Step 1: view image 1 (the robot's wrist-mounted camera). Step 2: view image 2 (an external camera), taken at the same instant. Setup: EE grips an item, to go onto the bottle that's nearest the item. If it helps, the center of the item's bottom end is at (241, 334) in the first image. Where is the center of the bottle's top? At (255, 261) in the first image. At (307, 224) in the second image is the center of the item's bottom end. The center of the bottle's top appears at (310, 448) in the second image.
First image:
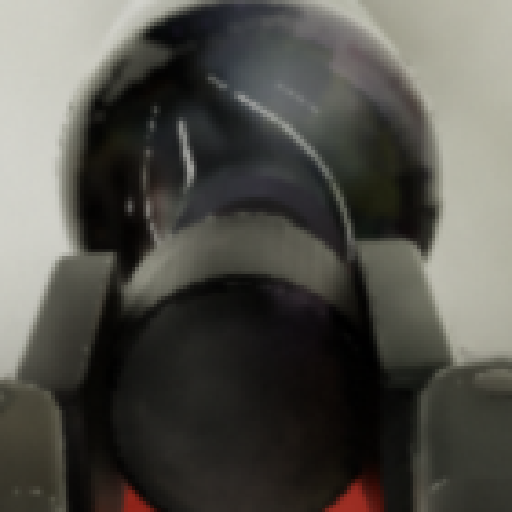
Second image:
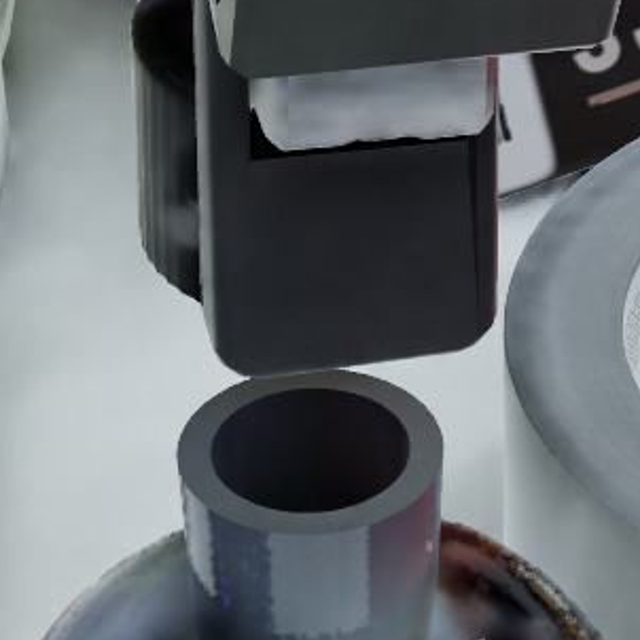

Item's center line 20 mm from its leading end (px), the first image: (243, 408)
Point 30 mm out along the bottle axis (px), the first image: (260, 350)
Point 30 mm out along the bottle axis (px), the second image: (298, 154)
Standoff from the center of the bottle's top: 24.5 mm
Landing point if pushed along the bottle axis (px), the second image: (316, 463)
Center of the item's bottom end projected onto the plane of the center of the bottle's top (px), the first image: (239, 264)
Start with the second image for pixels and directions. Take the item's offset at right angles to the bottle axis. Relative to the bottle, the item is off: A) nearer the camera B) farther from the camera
A
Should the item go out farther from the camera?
Yes
